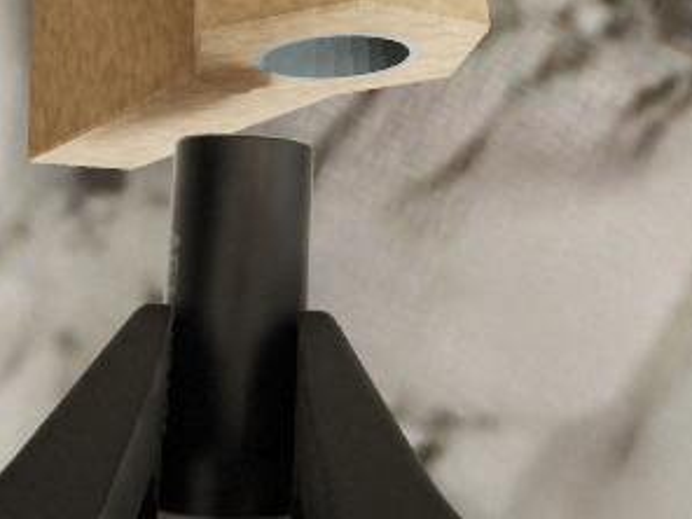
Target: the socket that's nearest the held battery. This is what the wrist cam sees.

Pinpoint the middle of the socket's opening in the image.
[335, 58]
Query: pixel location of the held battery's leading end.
[244, 141]
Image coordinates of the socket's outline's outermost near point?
[337, 35]
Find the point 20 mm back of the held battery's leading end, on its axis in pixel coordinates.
[233, 350]
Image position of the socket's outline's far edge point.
[333, 78]
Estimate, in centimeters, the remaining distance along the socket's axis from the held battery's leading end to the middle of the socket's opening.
0.78 cm
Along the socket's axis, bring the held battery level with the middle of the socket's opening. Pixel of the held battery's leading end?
[242, 67]
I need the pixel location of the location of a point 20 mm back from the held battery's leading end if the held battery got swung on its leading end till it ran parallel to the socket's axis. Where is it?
[252, 351]
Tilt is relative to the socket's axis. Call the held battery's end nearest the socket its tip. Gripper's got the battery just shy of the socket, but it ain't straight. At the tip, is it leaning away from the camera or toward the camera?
Toward
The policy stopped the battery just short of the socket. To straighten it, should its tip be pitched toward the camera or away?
Its tip should be pitched away from the camera.
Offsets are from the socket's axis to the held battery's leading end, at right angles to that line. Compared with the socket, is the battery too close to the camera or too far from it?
Too far
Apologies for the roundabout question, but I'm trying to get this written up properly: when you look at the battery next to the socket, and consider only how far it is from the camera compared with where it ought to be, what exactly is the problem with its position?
It's too far from the camera
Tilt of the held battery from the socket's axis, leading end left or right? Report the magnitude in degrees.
5° right
